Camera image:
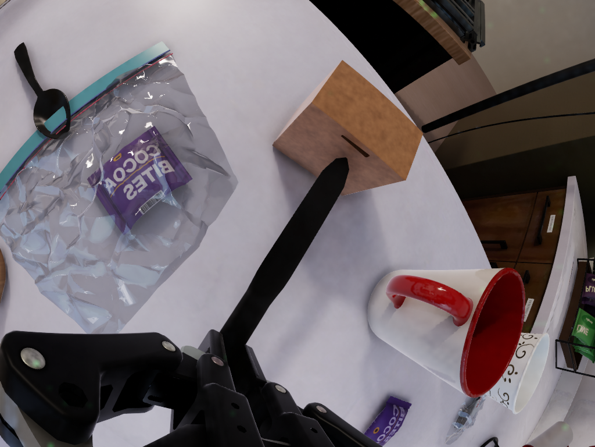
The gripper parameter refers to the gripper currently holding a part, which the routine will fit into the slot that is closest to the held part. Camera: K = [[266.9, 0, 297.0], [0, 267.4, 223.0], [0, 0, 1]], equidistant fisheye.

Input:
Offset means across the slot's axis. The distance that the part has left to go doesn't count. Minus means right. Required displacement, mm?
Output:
-1.1 mm
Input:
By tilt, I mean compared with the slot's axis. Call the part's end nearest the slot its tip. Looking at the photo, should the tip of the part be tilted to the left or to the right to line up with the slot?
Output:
To the left.
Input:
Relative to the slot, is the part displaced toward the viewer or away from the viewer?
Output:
Away from the viewer
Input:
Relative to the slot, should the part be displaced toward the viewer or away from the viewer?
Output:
Toward the viewer
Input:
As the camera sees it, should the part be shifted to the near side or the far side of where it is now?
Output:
the near side
